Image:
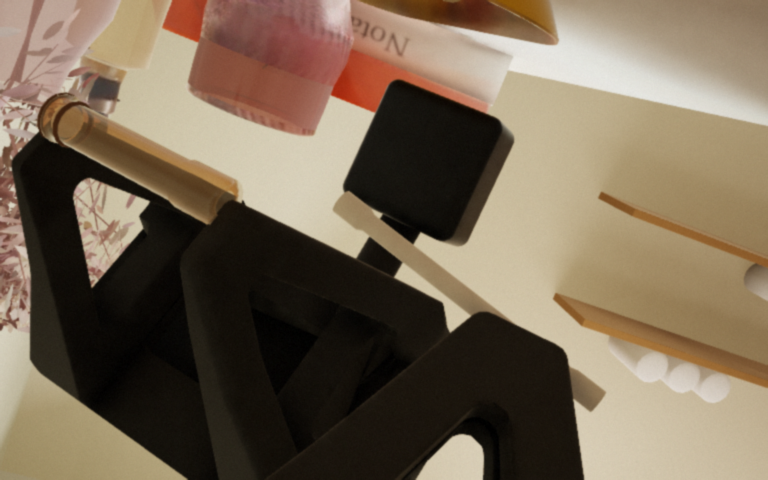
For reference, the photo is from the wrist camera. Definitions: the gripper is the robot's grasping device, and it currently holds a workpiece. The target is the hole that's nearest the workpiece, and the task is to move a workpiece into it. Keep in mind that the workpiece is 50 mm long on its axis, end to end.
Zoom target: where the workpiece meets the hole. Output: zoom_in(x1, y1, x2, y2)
zoom_in(120, 0, 530, 410)
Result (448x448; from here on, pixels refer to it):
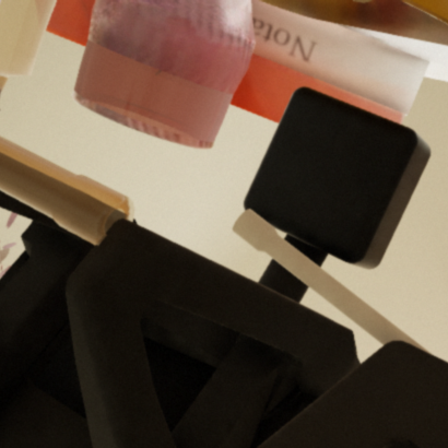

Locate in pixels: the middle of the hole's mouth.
(114, 222)

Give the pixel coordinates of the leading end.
(240, 219)

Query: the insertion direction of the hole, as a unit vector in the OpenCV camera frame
[-0.84, -0.36, 0.41]

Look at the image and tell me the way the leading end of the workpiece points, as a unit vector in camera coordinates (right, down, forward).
[-0.77, -0.60, 0.22]

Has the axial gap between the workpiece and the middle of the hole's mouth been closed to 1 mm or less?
no

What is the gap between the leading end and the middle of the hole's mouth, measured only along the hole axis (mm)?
21.4

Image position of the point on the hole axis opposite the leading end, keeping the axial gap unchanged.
(223, 271)

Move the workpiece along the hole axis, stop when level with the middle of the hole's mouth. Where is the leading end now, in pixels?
(128, 173)

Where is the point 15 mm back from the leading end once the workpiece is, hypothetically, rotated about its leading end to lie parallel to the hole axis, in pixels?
(328, 255)

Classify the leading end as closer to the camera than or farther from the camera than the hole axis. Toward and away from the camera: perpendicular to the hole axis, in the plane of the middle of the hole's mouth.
closer

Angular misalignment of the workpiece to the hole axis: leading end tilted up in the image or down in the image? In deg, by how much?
14.4° up

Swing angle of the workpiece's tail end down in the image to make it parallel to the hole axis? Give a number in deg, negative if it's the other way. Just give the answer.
-14.4

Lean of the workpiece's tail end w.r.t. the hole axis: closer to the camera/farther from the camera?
farther

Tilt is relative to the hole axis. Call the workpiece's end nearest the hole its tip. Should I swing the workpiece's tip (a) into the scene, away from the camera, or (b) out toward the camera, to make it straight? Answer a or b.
a
